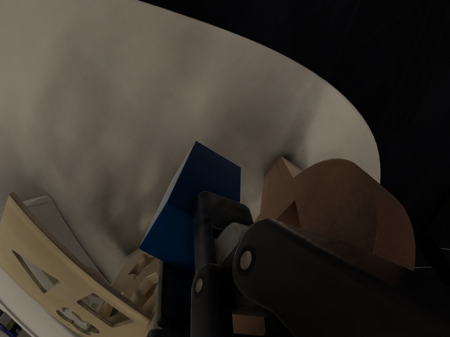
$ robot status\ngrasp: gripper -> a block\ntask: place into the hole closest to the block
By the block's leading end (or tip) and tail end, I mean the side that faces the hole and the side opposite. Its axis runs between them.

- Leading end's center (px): (223, 217)
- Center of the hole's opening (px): (280, 253)
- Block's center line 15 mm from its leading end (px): (196, 202)
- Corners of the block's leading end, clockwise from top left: (241, 167), (239, 240), (200, 279), (214, 202)
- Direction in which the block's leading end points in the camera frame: [0.84, 0.51, 0.15]
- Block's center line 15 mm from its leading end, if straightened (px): (197, 201)
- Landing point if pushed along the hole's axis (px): (282, 250)
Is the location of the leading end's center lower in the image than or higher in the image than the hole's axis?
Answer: Higher
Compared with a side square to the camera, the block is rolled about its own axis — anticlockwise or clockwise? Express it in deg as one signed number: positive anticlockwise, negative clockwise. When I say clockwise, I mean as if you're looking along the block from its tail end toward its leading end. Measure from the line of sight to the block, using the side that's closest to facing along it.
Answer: -35
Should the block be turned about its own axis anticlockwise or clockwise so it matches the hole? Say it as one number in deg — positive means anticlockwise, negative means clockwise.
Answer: -1
